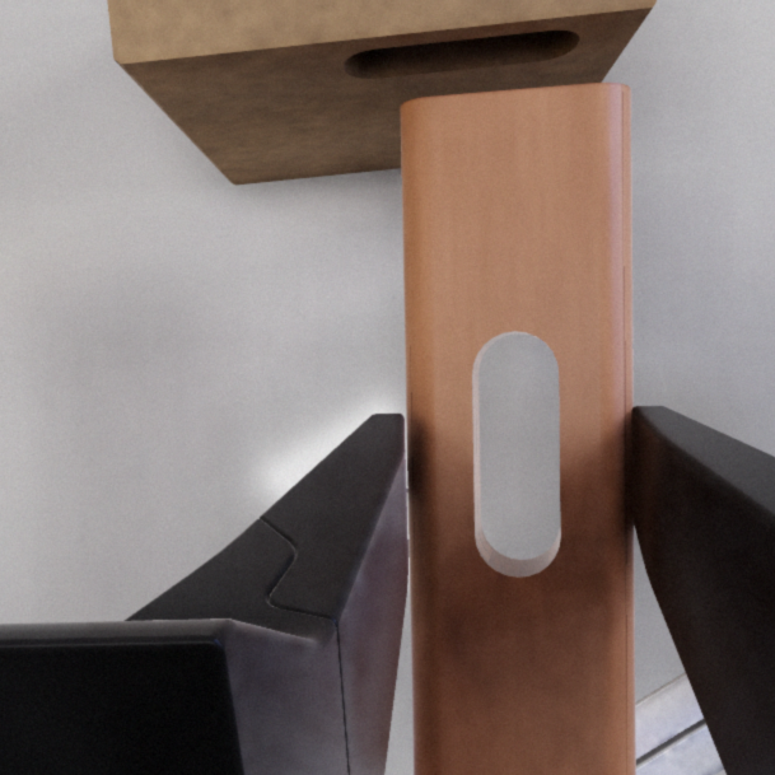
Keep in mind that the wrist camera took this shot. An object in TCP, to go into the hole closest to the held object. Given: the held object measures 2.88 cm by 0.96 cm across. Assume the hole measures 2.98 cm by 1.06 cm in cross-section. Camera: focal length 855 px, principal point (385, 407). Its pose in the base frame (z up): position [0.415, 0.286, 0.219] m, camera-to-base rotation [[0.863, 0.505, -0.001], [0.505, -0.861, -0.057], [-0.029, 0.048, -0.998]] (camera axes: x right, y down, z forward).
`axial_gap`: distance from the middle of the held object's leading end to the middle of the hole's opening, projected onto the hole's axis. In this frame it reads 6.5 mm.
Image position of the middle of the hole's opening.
(460, 55)

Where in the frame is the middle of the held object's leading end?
(513, 101)

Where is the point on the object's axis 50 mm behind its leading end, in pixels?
(518, 493)

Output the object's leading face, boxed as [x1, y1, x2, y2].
[400, 82, 631, 118]

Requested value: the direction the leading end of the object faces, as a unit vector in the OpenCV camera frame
[-0.02, -1.00, -0.05]

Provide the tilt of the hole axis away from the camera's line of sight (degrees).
71°

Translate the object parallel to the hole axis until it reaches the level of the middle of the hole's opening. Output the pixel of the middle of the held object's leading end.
(508, 49)

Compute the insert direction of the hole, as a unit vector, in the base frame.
[-0.58, 0.81, 0.00]

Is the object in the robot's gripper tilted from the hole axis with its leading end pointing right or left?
Right

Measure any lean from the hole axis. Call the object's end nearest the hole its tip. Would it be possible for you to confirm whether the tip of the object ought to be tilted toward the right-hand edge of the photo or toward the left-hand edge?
It ought to be tilted toward the left-hand edge.

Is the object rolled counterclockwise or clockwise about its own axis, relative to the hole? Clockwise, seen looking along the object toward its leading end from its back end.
Counterclockwise

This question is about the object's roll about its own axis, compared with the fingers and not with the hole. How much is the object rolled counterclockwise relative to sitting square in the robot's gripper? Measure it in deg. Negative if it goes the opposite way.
10

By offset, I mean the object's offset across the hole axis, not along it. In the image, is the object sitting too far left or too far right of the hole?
Right

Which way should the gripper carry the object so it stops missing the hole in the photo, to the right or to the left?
It should carry it to the left.

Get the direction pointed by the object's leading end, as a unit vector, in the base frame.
[-0.52, 0.85, 0.00]

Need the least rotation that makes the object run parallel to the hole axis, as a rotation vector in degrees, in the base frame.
[0, 0, 4]

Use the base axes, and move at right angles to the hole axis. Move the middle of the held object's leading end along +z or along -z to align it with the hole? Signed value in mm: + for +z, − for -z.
0
